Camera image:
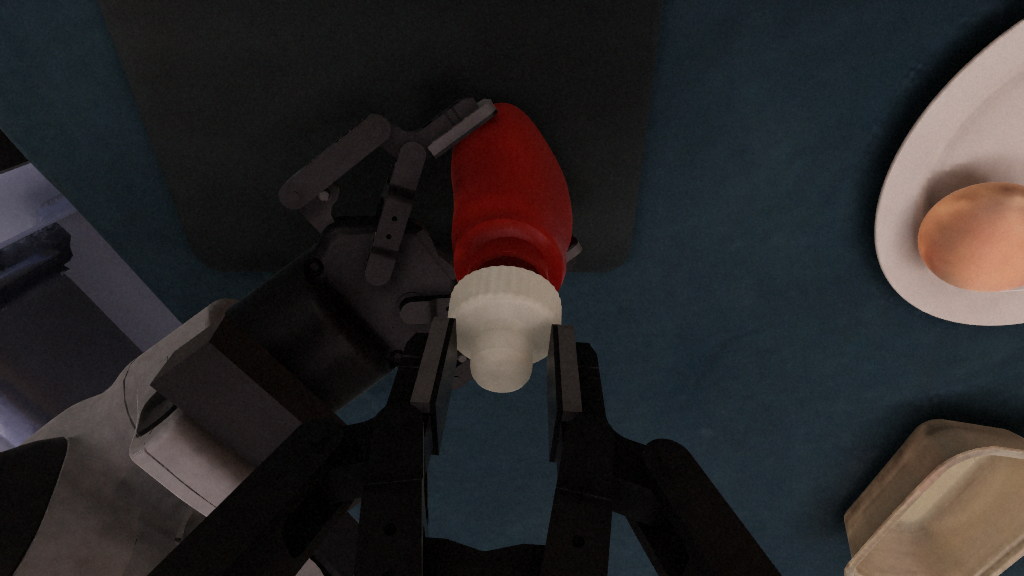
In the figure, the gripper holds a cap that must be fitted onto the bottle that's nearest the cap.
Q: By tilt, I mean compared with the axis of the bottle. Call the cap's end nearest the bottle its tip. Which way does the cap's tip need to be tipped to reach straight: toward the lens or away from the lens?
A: Away from the lens, by 14°.
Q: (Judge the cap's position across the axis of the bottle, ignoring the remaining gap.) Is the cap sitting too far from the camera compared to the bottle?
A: Yes
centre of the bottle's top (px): x=507, y=288
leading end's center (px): x=505, y=305
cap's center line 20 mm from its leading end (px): x=502, y=351
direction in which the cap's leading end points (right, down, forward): [0.04, -0.71, 0.70]
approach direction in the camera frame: [0.03, -0.52, 0.85]
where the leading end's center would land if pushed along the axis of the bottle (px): x=506, y=293
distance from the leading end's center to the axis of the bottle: 2.1 mm
